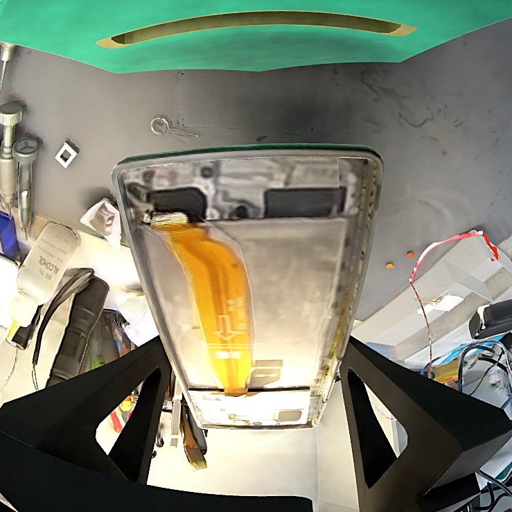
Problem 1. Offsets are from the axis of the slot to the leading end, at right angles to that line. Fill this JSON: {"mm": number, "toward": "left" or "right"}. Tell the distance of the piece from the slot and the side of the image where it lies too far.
{"mm": 4.7, "toward": "left"}
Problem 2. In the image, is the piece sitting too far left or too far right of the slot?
Left
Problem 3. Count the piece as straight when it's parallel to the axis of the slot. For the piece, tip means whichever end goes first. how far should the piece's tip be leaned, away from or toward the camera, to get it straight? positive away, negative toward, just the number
+9.5°
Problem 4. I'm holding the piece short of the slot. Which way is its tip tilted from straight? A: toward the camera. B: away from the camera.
A
